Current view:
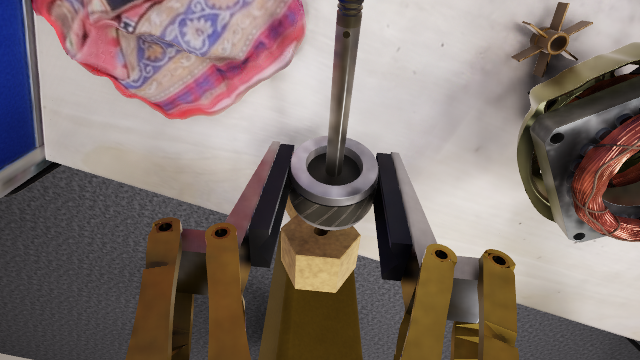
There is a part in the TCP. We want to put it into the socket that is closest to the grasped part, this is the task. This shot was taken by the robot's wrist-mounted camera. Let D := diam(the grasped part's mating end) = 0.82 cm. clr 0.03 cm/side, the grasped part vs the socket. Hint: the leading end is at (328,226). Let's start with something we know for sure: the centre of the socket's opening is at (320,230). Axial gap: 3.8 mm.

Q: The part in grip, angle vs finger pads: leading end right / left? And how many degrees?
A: right, 1 deg
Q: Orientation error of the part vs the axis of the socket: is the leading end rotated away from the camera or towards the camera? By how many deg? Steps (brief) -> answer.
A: If it were straight, the part would be seen about 48° from end-on
It's seen about 34° from end-on
Its rear end leans 48 - 34 = 14° towards the camera, so its leading end points away from the camera
So: away, 14 deg
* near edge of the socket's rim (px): (320,236)
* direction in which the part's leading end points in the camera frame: [-0.04, 0.66, 0.75]
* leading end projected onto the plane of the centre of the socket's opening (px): (327,230)
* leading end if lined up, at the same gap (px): (321,226)
